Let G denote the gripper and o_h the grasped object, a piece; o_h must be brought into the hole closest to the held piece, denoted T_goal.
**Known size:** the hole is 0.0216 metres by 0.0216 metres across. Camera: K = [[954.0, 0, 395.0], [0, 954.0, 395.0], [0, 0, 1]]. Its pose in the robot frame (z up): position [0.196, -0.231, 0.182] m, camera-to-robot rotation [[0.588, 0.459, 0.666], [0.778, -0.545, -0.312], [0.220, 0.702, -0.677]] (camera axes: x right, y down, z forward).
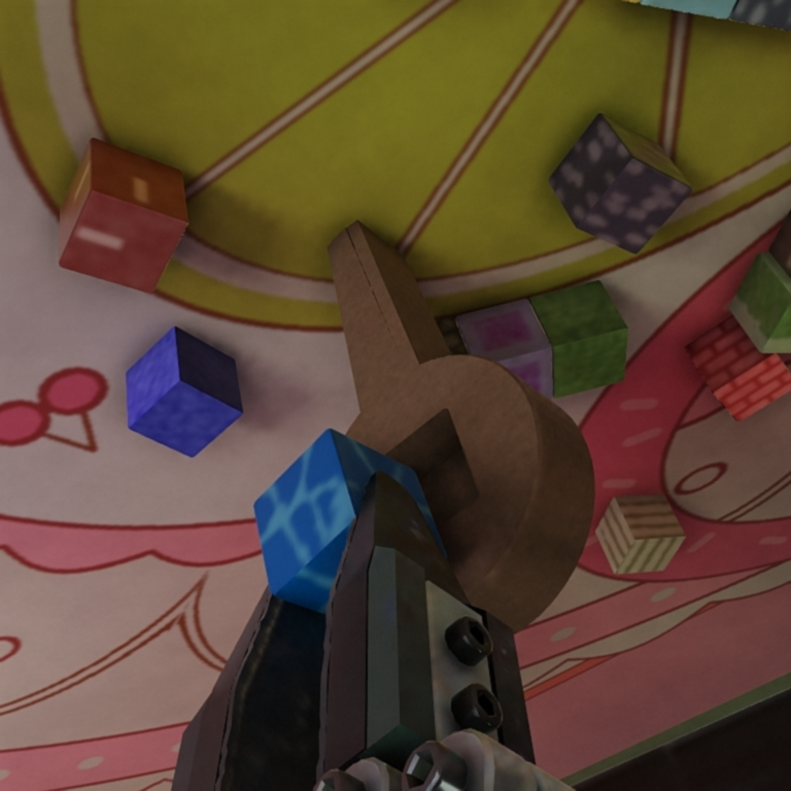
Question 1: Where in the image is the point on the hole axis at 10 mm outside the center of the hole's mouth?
(381, 462)
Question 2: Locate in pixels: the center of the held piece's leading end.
(391, 549)
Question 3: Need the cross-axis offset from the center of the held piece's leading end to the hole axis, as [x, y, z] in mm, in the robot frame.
[-0.3, 3.7, -15.4]
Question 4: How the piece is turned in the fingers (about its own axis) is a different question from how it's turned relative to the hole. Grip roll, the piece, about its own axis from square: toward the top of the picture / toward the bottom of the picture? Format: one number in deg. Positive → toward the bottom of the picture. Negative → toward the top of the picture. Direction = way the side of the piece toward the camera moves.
-2
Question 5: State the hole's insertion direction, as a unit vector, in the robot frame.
[1.00, 0.09, 0.00]
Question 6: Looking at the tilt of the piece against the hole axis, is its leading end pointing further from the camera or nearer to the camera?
nearer
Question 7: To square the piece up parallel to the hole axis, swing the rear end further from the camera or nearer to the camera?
nearer
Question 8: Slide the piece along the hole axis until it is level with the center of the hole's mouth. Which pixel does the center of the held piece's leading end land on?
(423, 564)
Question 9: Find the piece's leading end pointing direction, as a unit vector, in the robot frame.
[0.99, 0.15, 0.03]
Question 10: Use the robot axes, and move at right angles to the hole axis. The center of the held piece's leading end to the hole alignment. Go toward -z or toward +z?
-z
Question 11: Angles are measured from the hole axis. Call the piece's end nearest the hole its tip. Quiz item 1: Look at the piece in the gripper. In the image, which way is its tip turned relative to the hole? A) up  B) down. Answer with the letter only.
A
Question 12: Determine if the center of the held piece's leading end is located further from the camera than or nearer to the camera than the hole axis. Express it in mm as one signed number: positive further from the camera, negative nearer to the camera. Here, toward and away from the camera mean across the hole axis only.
-10.1
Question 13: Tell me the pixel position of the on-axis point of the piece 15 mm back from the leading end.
(323, 520)
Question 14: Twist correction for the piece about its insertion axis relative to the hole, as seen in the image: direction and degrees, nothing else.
clockwise 4°
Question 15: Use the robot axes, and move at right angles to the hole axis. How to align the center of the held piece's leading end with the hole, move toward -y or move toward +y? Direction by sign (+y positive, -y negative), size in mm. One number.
3.7
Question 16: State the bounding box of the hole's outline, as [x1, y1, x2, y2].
[363, 406, 480, 563]
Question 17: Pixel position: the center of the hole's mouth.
(418, 483)
